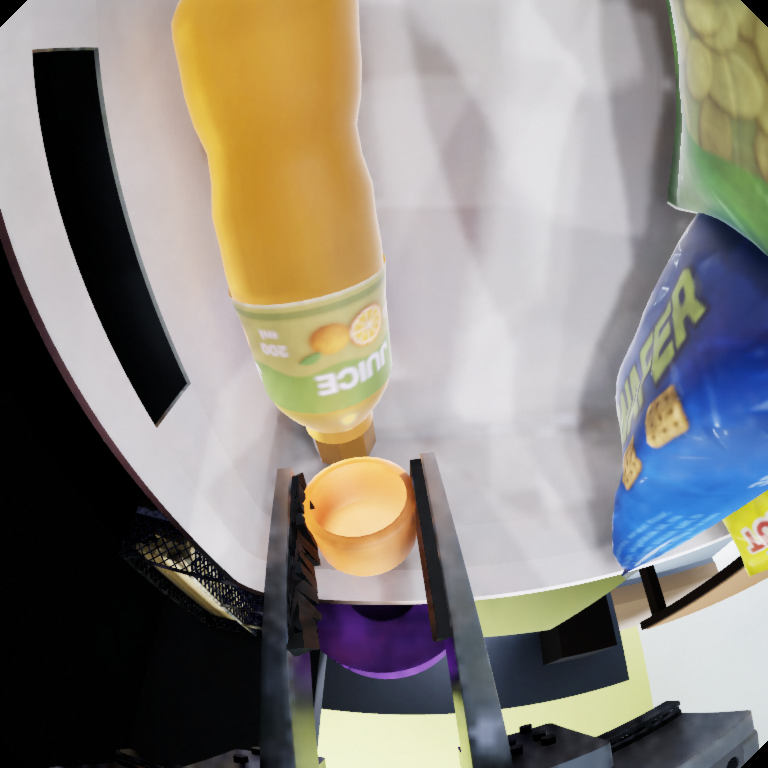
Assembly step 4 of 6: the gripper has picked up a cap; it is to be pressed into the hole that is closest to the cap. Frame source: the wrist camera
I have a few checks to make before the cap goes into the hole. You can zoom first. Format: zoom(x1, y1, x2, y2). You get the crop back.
zoom(220, 410, 460, 650)
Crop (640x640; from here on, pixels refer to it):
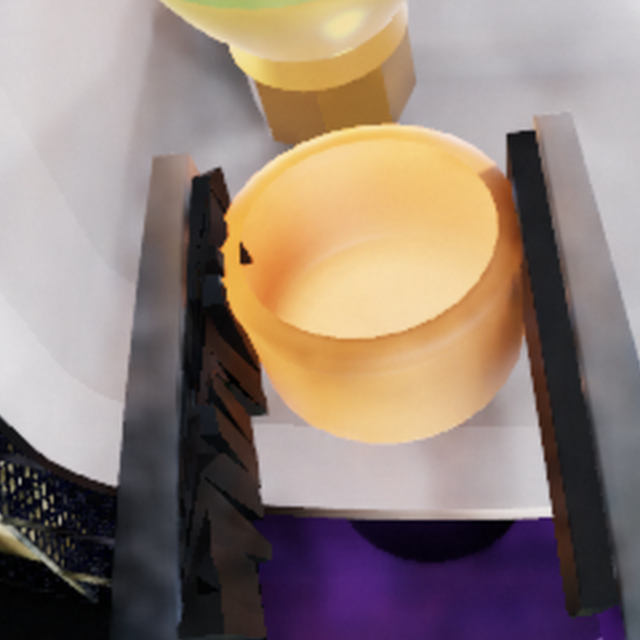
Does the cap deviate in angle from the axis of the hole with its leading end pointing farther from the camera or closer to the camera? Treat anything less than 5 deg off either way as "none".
closer
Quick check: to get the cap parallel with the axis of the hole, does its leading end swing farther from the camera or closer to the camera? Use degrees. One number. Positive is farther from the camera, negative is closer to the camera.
7
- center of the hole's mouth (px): [432, 470]
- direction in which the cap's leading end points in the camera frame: [0.11, 0.84, 0.53]
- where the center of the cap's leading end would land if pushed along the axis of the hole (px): [433, 483]
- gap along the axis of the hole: 53.4 mm
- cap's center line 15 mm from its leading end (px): [372, 255]
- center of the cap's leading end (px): [393, 335]
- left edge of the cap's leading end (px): [266, 363]
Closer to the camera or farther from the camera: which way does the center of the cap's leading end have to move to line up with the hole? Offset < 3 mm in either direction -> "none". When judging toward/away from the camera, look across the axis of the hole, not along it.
none
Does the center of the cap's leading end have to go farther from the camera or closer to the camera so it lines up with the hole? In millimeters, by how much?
farther, 2.3 mm
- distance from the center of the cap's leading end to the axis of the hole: 2.3 mm
